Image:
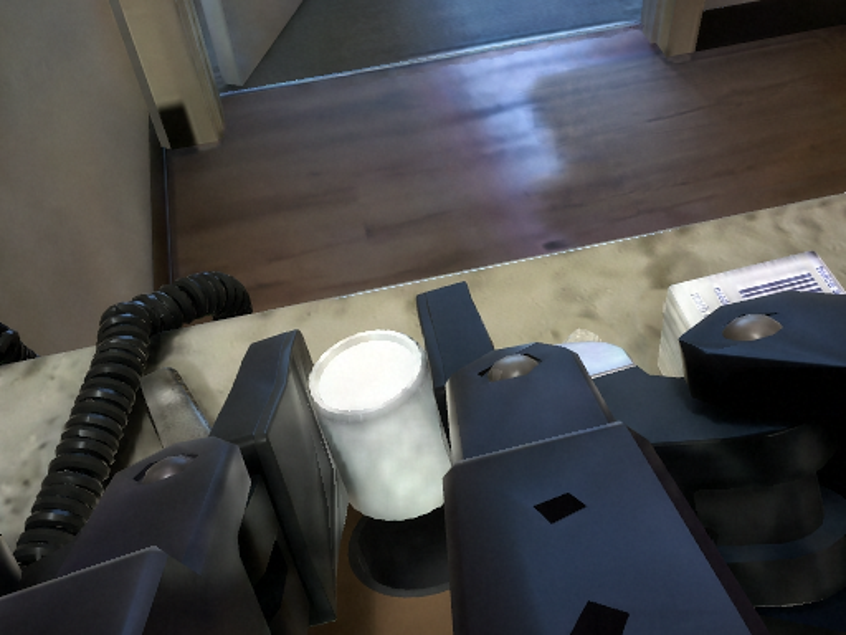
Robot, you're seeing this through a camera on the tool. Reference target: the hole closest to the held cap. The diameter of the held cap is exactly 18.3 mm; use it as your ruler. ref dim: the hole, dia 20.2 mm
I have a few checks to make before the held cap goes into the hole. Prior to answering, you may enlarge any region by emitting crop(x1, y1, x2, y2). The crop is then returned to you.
crop(240, 255, 620, 635)
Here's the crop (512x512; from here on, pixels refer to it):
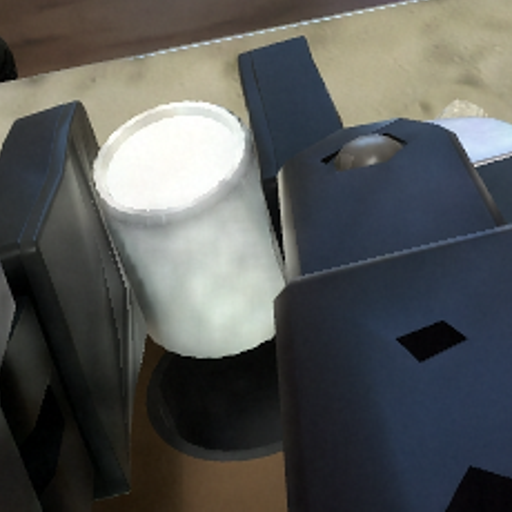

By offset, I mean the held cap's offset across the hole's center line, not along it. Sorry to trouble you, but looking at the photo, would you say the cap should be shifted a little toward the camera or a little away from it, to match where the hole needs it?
toward

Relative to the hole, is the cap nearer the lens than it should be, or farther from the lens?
Farther

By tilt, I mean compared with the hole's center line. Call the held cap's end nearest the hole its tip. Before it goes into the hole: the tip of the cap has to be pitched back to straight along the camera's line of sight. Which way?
Toward the lens
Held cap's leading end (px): (223, 286)
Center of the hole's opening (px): (253, 373)
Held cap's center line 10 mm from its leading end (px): (197, 223)
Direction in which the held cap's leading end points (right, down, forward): [0.24, 0.72, 0.65]
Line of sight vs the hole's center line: 47.8 deg
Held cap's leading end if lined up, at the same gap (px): (232, 315)
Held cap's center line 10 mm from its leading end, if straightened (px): (195, 209)
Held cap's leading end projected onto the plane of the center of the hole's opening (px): (244, 343)
